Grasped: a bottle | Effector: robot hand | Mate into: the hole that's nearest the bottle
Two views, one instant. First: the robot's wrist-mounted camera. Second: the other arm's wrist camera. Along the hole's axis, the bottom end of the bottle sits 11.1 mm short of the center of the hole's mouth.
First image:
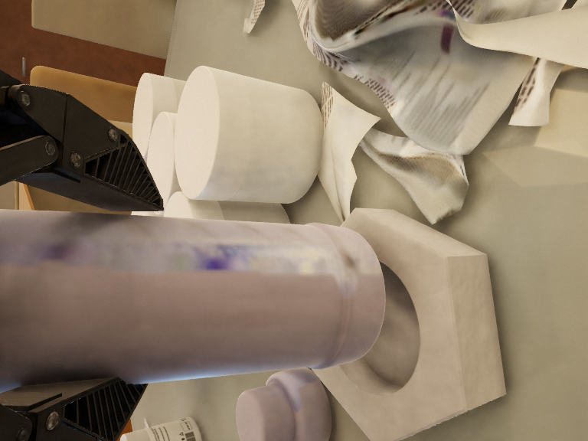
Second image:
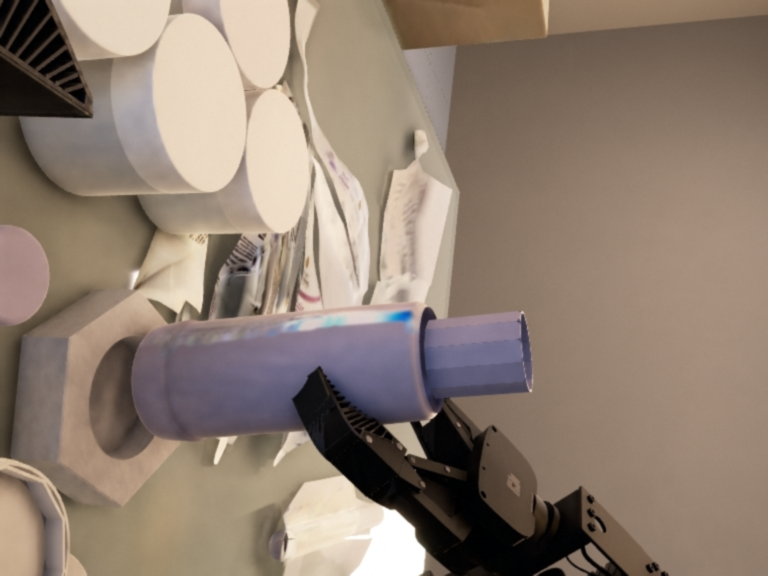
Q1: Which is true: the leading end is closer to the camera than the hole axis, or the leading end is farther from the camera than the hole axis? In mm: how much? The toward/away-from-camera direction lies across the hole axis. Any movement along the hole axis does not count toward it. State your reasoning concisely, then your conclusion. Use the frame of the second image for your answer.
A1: The second image: leading end at (162, 382), hole at (131, 397)
The first image: leading end at (347, 292), hole at (365, 324)
Let g be the gap along the axis, d the offset away from the second image's camera, and s the offset downward in the second image
s ≈ -10.2 mm
In the second image it looks 18.0 mm out along the axis: 0.81 g + 0.59 d + 0.01 s = 18.0
In the first image it looks 6.2 mm out along the axis: 0.74 g - 0.46 d - 0.49 s = 6.2
Solving: g = 11.2 mm, d = 15.4 mm
Final answer: farther, 15.4 mm
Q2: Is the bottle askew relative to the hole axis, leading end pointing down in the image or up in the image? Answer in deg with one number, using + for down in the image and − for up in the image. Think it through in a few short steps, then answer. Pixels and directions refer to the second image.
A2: Leading end at (162, 382)
50 mm back along its center line: (232, 376)
If it were straight, that would be at (231, 386)
The difference has a component of 10.1 px up in the image
At about 1.63 px/mm, that's 10.1 / 1.63 = 6.2 mm
Its tail end leans asin(6.2 / 50) = 7° that way, so its leading end points down in the image
Final answer: 7
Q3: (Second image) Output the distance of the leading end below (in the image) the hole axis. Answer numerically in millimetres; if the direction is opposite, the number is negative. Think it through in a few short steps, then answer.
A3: Leading end at (162, 382), hole at (131, 397)
Gap along the axis ≈ 11.1 mm
Pushed straight in, it lands at (147, 381)
Its miss has a component of 16.4 px up in the image
Scale that way ≈ 1.6 px/mm
Offset = 16.4 / 1.6 = 10.2 mm
Final answer: -10.2
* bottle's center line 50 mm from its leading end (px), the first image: (265, 294)
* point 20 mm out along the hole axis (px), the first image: (338, 328)
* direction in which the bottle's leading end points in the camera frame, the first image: [0.89, 0.07, 0.45]
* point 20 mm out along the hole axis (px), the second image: (158, 399)
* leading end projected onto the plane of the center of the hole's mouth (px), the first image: (362, 291)
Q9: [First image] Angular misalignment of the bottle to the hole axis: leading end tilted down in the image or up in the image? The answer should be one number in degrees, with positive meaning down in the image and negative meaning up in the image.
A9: 5
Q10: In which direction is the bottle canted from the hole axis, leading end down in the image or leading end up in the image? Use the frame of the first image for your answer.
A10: down
